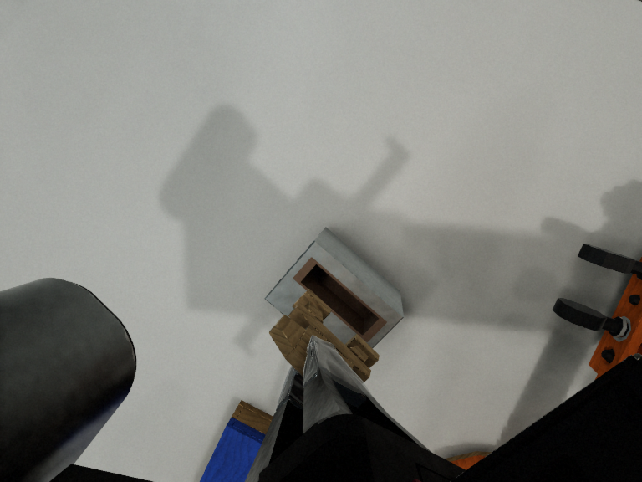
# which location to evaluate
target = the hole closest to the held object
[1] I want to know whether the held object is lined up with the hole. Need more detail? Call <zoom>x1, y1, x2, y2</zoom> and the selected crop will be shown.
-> <zoom>260, 200, 460, 400</zoom>
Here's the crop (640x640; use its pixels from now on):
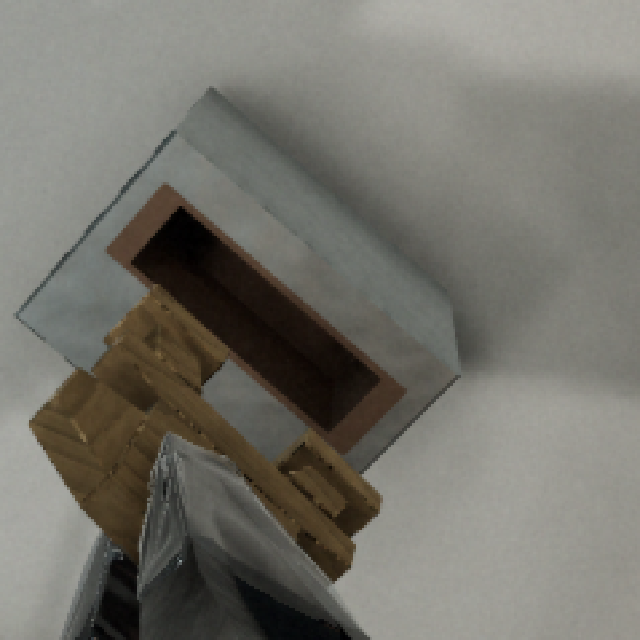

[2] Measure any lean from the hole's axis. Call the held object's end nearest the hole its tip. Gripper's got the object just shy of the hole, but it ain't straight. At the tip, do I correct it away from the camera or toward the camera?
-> Away

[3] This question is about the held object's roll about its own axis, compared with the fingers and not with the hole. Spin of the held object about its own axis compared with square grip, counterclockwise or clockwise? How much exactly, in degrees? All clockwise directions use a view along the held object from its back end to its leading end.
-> 1 degree clockwise

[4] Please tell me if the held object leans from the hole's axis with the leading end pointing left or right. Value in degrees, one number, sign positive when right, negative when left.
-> 5

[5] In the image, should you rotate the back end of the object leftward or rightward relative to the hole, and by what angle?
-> Rightward, 5°

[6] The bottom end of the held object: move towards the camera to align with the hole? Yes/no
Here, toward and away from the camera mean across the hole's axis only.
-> no

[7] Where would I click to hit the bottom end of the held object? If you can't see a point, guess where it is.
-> (246, 411)

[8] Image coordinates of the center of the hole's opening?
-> (255, 320)

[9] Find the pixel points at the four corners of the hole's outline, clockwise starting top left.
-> (180, 205), (382, 379), (328, 433), (129, 262)

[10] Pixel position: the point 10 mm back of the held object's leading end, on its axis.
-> (232, 442)

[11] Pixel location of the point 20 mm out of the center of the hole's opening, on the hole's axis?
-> (243, 359)

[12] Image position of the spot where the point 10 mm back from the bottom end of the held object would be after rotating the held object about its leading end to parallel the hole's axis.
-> (238, 440)

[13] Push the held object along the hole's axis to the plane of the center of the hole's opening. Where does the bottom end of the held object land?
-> (275, 299)

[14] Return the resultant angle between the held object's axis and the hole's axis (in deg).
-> 6
